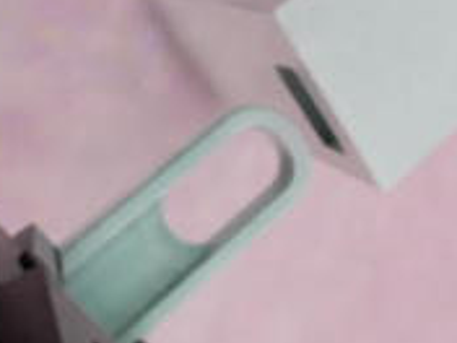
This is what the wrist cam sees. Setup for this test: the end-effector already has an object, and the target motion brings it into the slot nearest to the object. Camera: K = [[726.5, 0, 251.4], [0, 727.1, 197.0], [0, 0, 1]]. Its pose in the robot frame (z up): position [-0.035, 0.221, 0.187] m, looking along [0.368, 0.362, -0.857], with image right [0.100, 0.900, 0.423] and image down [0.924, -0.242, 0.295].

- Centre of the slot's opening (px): [310, 110]
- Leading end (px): [291, 127]
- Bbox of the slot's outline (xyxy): [270, 62, 348, 156]
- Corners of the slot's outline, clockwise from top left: [270, 62], [293, 69], [348, 156], [324, 145]
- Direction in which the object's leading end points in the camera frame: [0.75, -0.65, 0.12]
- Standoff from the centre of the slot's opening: 6.8 mm
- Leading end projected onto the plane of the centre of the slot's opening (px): [318, 103]
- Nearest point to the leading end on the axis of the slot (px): [284, 132]
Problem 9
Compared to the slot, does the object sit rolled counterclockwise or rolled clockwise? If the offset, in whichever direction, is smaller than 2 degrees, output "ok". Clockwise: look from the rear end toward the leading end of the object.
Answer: Counterclockwise
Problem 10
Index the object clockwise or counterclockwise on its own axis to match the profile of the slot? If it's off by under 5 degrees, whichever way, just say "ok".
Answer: Clockwise
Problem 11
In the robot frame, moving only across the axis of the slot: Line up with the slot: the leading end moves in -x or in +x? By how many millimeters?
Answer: 2.8 mm +x
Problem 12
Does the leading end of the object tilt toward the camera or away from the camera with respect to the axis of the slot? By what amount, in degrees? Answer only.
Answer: 1.0 degrees toward
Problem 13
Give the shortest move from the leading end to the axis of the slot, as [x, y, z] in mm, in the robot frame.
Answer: [2.8, 1.5, -6.1]
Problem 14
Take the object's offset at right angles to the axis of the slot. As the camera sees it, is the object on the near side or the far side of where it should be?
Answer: the near side
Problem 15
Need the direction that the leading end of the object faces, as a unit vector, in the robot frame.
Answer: [-0.48, 0.88, 0.02]
